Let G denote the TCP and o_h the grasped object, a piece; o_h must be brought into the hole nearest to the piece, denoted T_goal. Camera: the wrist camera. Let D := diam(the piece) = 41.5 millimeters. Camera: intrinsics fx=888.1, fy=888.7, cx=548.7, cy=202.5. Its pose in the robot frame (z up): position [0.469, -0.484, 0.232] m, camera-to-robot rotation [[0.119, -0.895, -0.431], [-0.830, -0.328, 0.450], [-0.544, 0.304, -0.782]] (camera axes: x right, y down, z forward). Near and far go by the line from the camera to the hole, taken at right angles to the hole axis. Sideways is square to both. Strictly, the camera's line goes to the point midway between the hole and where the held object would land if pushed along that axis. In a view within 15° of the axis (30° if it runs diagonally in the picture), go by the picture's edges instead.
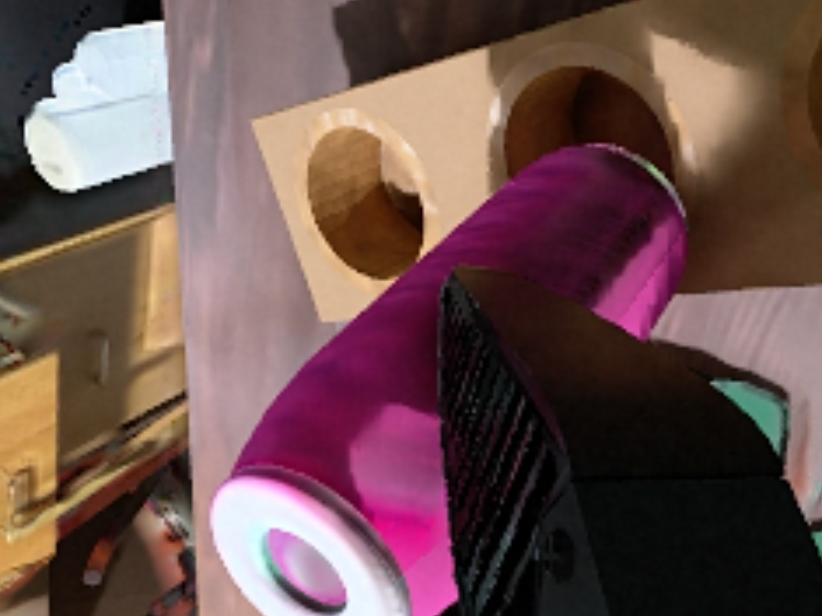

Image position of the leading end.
[608, 220]
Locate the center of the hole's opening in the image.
[584, 163]
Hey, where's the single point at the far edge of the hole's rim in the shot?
[520, 203]
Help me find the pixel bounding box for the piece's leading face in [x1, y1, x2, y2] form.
[533, 142, 688, 293]
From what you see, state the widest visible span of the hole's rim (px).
197
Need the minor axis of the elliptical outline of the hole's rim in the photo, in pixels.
161
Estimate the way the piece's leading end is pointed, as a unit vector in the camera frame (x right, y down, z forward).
[0.43, -0.42, 0.80]
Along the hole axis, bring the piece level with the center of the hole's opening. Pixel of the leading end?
[616, 215]
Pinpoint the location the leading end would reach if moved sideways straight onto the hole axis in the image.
[576, 167]
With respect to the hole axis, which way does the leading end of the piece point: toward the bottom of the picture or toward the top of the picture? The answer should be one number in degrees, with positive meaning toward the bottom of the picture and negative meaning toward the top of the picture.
-9
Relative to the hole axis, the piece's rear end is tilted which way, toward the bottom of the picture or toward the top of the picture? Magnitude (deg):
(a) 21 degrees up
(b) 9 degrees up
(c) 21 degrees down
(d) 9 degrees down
d
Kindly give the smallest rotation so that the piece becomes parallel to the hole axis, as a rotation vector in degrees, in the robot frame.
[-8, 4, 0]
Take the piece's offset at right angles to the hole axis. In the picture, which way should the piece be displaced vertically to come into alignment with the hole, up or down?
Up
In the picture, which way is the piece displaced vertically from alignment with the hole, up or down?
Down
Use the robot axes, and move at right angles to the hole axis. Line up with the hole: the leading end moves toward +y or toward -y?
+y
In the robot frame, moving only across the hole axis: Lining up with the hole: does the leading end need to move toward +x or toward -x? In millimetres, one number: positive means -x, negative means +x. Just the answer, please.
-9.4
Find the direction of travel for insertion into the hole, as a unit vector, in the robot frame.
[0.00, 0.00, -1.00]
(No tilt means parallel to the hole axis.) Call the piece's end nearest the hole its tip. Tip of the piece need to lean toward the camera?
Yes
